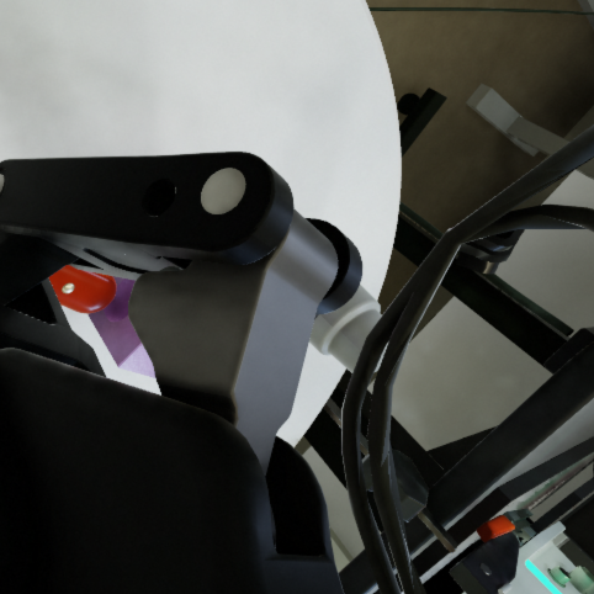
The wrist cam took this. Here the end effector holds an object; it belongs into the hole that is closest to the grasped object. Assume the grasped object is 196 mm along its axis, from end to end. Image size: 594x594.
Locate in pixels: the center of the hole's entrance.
(126, 296)
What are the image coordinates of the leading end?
(109, 298)
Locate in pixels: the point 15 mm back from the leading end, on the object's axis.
(76, 283)
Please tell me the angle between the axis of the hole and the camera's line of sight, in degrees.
38°
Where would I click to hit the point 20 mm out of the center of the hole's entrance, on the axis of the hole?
(89, 280)
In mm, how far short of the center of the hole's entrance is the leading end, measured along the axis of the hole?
2.4 mm
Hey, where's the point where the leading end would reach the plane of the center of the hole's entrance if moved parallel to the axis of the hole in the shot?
(113, 300)
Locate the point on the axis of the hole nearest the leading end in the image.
(122, 294)
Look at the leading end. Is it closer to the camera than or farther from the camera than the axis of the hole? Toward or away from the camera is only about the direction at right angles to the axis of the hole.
farther
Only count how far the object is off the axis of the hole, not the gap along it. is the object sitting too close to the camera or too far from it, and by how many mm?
too far from the camera, 4.3 mm
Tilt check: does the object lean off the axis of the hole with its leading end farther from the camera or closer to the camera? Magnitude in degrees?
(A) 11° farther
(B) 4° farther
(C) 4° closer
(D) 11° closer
D
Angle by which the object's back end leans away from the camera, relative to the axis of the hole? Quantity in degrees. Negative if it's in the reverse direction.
11
